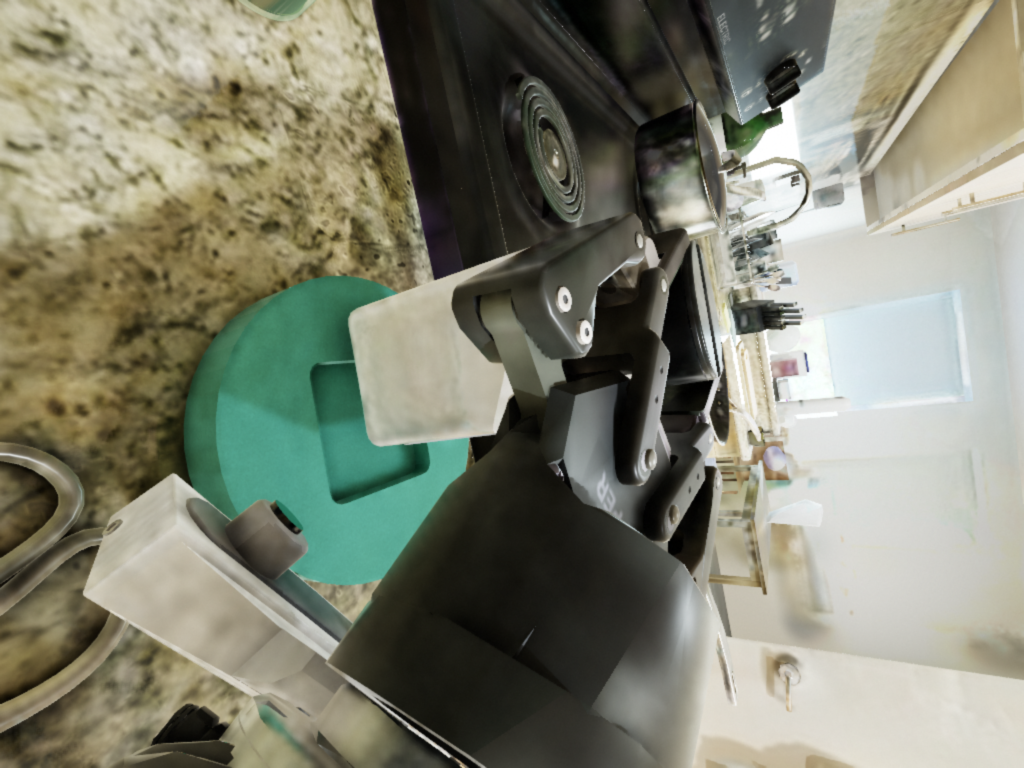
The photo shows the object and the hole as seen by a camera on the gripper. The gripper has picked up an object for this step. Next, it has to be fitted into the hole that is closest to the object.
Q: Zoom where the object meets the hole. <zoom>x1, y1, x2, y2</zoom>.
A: <zoom>240, 80, 800, 640</zoom>
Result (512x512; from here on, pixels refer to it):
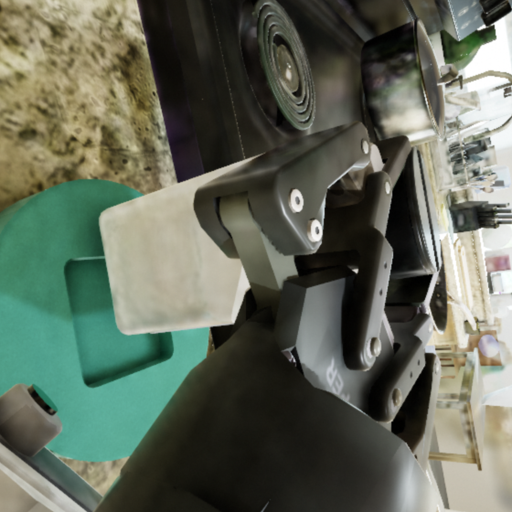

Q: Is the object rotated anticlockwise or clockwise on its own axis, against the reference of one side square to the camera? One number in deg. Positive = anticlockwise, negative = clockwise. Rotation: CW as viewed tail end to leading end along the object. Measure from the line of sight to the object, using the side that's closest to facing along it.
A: -5

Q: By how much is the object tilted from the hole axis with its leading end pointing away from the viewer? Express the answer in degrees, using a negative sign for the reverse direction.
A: -1

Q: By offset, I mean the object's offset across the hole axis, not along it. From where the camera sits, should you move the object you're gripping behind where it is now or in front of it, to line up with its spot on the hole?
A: In front

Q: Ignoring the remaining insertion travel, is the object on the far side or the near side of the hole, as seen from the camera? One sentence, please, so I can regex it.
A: It is on the far side.

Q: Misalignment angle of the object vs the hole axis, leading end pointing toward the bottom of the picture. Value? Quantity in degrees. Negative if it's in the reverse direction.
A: 1

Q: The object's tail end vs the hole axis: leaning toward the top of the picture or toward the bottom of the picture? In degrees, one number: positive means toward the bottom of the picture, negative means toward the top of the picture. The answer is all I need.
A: -1

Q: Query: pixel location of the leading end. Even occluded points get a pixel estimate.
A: (150, 270)

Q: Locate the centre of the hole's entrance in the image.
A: (125, 314)

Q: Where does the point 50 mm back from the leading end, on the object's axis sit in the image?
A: (212, 256)

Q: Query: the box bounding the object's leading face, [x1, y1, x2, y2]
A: [95, 211, 195, 336]

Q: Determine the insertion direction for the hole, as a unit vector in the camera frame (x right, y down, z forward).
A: [-0.84, 0.13, 0.53]

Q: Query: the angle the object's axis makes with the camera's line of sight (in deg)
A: 46°

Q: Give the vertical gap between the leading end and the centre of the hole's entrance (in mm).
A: 12.6 mm

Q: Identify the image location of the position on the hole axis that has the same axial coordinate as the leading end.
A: (139, 312)

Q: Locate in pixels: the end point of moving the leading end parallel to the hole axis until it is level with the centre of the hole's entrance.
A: (137, 272)
